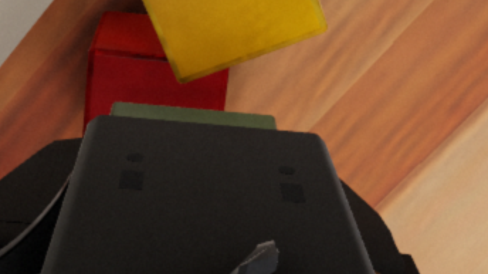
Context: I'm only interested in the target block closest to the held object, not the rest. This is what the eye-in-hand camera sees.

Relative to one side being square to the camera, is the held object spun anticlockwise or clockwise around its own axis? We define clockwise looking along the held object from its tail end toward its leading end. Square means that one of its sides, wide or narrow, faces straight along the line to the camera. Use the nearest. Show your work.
Across its leading end, its midline runs from (107, 174) to (266, 187)
Square to the camera, that would run from (107, 178) to (267, 183)
So it's rolled about 3° clockwise
=> clockwise
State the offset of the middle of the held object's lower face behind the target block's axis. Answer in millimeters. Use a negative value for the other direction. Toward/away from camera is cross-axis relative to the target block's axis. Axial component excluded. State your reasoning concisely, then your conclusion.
Leading end at (187, 181), target block at (153, 119)
Gap along the axis ≈ 33.4 mm
Pushed straight on, it lands at (191, 111)
Its miss has a component of 12.2 px toward the viewer
Scale that way ≈ 4.31 px/mm
Offset = 12.2 / 4.31 = 2.8 mm
=> -2.8
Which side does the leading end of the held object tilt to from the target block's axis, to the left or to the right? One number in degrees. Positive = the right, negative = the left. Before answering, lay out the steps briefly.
Leading end at (187, 181)
10 mm back along its center line: (186, 207)
If it were straight, that would be at (186, 206)
The difference has a component of 0.4 px to the right
At about 5.8 px/mm, that's 0.4 / 5.8 = 0.1 mm
Its tail end leans asin(0.1 / 10) = 1° that way, so its leading end points to the left
=> -1
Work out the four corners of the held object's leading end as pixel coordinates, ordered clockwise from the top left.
(112, 100), (276, 114), (257, 256), (102, 244)
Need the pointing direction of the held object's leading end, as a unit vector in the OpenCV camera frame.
[-0.04, -0.33, 0.94]
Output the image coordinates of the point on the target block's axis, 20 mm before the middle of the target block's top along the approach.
(147, 159)
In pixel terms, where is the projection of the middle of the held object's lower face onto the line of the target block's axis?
(142, 190)
